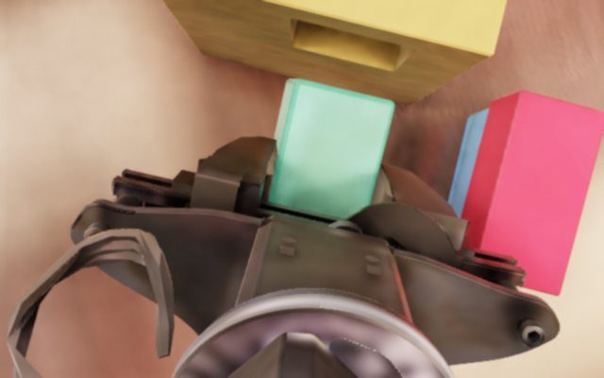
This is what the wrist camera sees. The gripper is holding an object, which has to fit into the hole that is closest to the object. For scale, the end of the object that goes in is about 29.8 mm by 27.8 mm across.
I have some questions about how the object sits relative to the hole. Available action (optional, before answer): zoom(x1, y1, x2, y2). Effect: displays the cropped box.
zoom(180, 0, 470, 290)
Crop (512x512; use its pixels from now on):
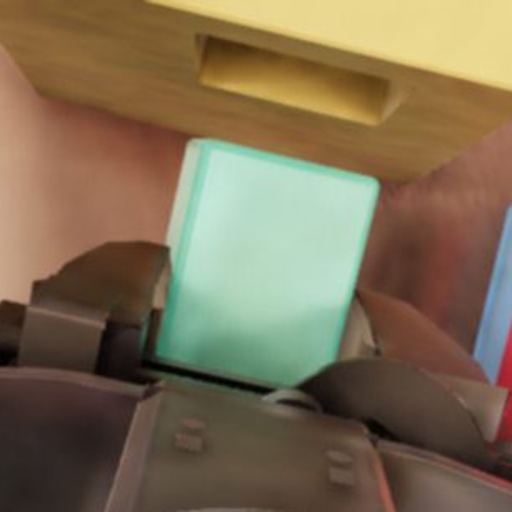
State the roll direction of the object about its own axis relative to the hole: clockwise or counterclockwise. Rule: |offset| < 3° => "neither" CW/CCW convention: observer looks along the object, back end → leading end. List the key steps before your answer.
Across its leading end, its midline runs from (195, 136) to (361, 175)
Matched to the hole, that would run from (195, 136) to (363, 176)
So it's rolled about 8° clockwise
So: clockwise
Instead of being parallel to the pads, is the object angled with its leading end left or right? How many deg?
0°
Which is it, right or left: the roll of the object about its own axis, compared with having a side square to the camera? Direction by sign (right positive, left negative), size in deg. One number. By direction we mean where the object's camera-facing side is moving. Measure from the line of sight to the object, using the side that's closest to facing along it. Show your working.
Across its leading end, its midline runs from (195, 136) to (361, 175)
Square to the camera, that would run from (195, 136) to (364, 176)
So it's rolled about 11° right
So: 11
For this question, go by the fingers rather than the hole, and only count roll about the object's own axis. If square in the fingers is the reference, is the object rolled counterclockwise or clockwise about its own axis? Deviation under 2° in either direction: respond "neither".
clockwise
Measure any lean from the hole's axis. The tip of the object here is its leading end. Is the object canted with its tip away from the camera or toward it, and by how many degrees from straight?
Tip toward the camera, 9°
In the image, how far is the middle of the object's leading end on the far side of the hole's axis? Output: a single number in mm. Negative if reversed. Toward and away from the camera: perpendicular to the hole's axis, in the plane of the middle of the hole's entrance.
8.5
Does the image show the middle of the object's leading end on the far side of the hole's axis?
yes
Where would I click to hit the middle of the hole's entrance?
(296, 84)
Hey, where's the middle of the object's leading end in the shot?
(279, 156)
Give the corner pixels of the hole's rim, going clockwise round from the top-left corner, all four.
(194, 31), (417, 86), (378, 127), (195, 82)
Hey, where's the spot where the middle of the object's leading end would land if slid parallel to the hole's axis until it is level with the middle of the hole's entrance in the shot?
(293, 96)
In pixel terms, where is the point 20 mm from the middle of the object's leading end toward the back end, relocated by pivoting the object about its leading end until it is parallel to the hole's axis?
(252, 269)
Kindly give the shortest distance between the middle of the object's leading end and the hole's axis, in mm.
8.5 mm
